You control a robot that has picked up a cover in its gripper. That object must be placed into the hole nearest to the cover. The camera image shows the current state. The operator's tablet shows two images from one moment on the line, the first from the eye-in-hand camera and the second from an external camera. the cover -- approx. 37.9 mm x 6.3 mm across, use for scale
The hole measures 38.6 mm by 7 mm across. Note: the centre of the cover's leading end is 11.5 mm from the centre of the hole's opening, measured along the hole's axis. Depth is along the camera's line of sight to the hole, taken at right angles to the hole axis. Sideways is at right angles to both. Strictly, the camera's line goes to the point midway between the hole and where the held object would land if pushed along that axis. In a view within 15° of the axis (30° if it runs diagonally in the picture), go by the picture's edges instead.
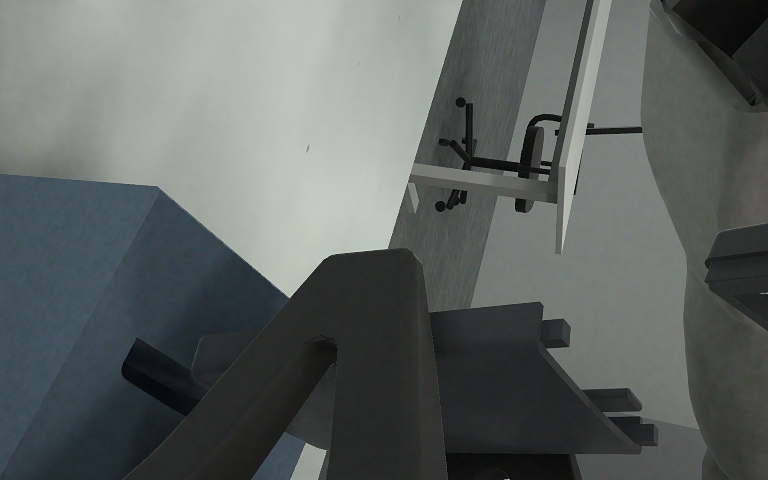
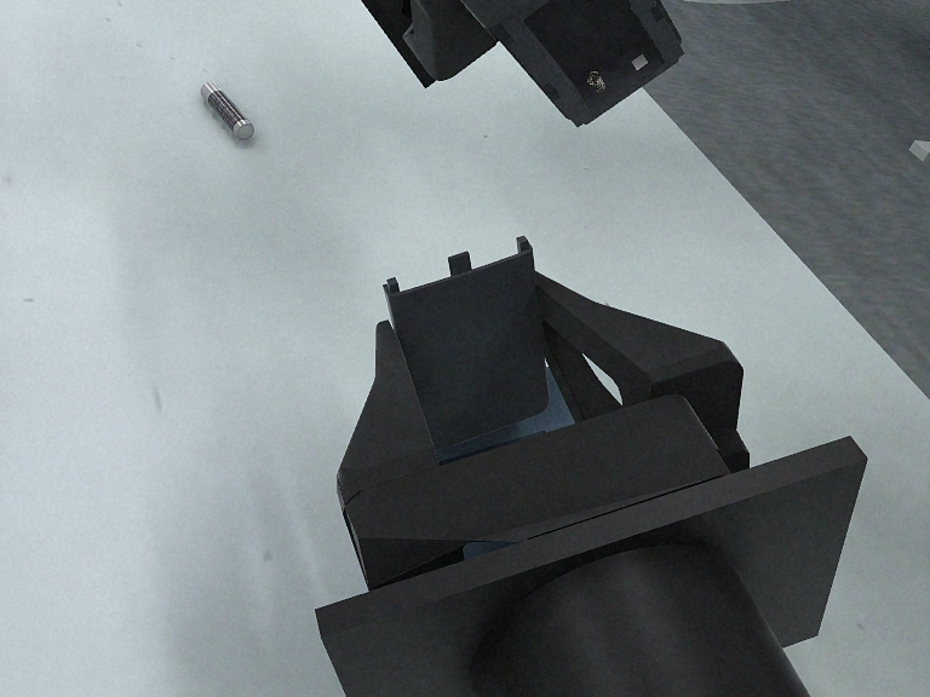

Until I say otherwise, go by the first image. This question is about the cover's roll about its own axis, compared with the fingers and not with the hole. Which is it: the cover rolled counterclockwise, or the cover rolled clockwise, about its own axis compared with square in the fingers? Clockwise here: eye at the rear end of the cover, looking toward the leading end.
Counterclockwise
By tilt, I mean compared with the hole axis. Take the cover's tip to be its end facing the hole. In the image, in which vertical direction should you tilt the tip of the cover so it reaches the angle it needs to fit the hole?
Up
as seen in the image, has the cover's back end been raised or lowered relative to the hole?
it's been raised.
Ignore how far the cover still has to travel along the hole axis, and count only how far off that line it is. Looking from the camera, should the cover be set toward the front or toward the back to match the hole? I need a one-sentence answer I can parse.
It should be set toward the front.
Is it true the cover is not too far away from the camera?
No
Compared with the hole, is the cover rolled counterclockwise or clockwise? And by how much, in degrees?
0 degrees
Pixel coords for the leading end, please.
[261, 402]
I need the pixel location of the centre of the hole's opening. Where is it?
[203, 402]
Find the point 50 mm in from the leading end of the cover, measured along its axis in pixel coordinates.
[541, 392]
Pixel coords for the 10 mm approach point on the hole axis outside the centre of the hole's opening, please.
[244, 415]
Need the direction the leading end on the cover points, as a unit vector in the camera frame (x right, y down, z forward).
[-0.83, 0.14, 0.54]
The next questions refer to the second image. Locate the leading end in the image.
[487, 427]
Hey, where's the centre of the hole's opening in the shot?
[487, 457]
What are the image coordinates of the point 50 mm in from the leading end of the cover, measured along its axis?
[463, 291]
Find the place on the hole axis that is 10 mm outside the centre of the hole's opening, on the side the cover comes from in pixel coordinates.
[488, 439]
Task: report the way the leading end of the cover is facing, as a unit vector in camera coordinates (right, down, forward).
[0.14, 0.73, 0.67]
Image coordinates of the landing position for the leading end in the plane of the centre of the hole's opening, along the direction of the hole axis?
[486, 449]
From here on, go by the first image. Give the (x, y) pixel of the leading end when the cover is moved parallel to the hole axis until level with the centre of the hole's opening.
[213, 388]
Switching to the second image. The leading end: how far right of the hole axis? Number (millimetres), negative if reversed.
-0.5
